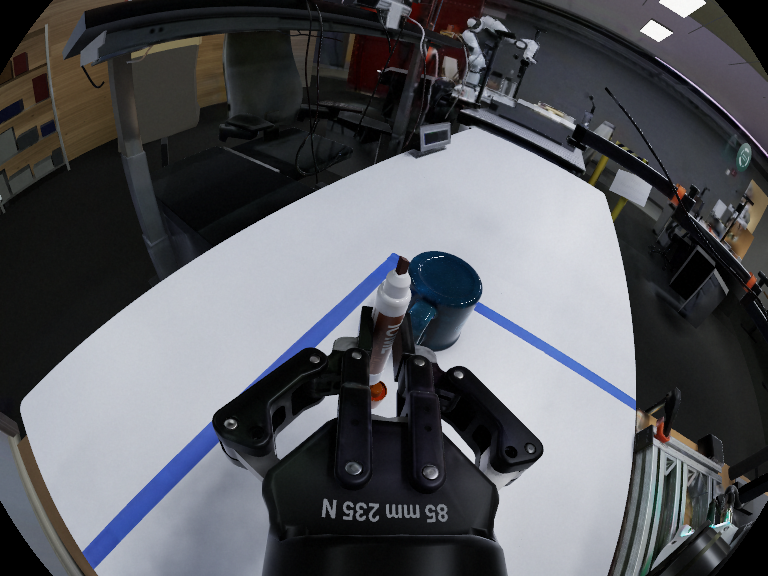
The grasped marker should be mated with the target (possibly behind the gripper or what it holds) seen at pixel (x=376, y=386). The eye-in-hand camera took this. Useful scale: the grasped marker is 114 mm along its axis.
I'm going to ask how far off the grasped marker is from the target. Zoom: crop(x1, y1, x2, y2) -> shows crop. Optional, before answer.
crop(320, 320, 420, 420)
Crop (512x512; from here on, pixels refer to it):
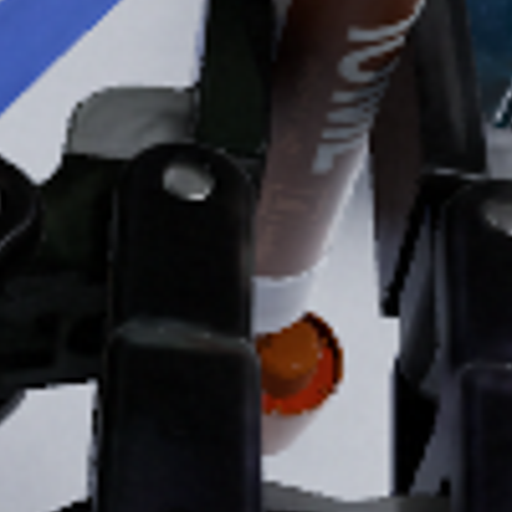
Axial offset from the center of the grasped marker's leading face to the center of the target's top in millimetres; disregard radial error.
4.4 mm
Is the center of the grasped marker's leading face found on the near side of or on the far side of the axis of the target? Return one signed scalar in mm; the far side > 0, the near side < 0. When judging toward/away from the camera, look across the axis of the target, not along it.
5.7
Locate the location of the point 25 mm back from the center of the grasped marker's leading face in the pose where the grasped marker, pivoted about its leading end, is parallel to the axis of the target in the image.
(278, 192)
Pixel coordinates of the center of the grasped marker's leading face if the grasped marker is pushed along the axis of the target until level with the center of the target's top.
(247, 292)
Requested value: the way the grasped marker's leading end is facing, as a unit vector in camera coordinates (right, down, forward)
[-0.18, 0.68, 0.71]
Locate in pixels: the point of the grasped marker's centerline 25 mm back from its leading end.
(279, 193)
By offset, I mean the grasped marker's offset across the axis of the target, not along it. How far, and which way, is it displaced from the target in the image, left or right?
7.7 mm left
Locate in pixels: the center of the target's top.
(287, 342)
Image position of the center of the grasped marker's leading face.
(252, 279)
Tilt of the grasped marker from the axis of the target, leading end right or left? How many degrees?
0°
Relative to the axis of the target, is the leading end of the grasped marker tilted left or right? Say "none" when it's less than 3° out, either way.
none
